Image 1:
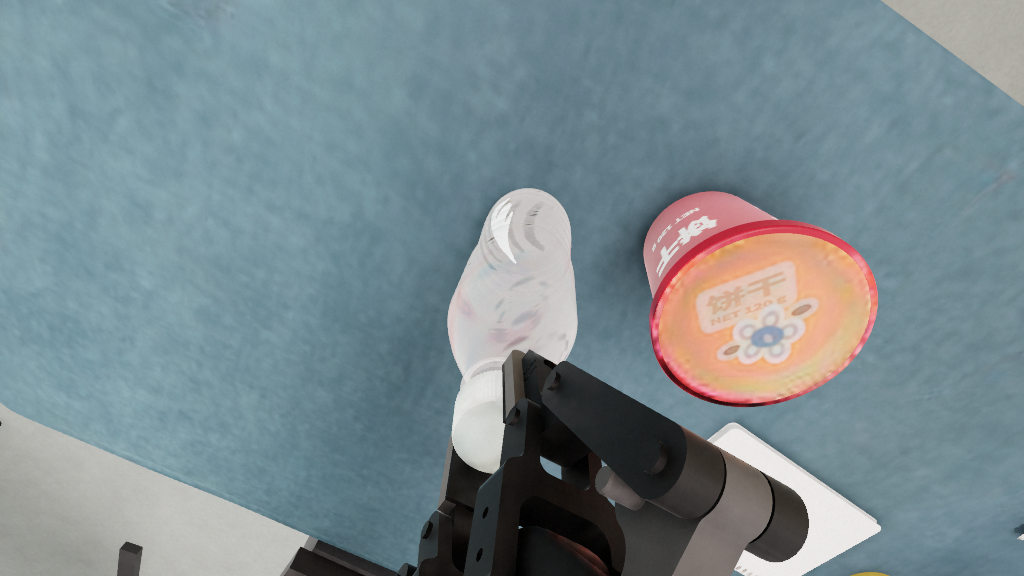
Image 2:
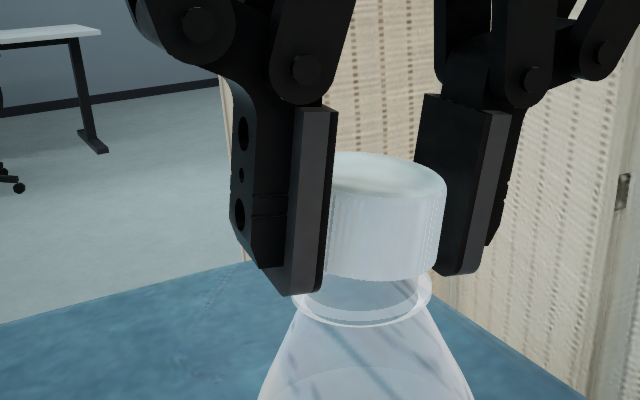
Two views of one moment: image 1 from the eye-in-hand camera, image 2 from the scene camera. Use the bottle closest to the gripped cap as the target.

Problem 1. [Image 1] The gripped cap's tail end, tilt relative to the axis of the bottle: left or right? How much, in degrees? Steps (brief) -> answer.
Leading end at (498, 407)
10 mm back along its center line: (498, 424)
If it were straight, that would be at (495, 426)
The difference has a component of 2.8 px right
At about 2.81 px/mm, that's 2.8 / 2.81 = 1.0 mm
Its tail end leans asin(1.0 / 10) = 6° that way, so its leading end points left
Answer: Right, 6 deg

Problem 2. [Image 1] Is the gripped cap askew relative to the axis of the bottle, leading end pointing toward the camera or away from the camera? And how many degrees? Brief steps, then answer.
Leading end at (498, 407)
10 mm back along its center line: (498, 424)
If it were straight, that would be at (495, 426)
The difference has a component of 2.3 px toward the camera
At about 2.1 px/mm, that's 2.3 / 2.1 = 1.1 mm
Its tail end leans asin(1.1 / 10) = 6° that way, so its leading end points away from the camera
Answer: Away, 6 deg

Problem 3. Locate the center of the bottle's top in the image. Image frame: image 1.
(500, 393)

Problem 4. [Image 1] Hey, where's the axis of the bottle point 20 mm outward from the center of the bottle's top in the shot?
(494, 430)

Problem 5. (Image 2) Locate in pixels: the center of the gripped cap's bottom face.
(361, 247)

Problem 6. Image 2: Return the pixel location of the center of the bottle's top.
(360, 281)

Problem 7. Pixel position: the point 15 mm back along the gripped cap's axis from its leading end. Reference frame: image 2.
(370, 183)

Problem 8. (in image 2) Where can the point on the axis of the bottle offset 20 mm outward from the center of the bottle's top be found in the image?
(357, 198)

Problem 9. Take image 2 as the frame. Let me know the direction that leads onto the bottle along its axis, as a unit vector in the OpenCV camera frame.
[0.05, 0.93, 0.35]

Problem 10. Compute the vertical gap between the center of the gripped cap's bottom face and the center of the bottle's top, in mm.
8.3 mm

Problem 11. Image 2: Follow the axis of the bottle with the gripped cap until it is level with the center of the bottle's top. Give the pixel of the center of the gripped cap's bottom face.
(362, 280)

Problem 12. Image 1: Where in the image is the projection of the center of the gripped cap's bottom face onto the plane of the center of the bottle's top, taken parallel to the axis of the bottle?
(501, 392)

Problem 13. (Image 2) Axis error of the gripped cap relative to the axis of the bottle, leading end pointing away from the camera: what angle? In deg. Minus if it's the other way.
-1

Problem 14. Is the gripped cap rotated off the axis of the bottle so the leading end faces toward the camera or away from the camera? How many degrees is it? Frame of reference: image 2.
Toward, 1 deg
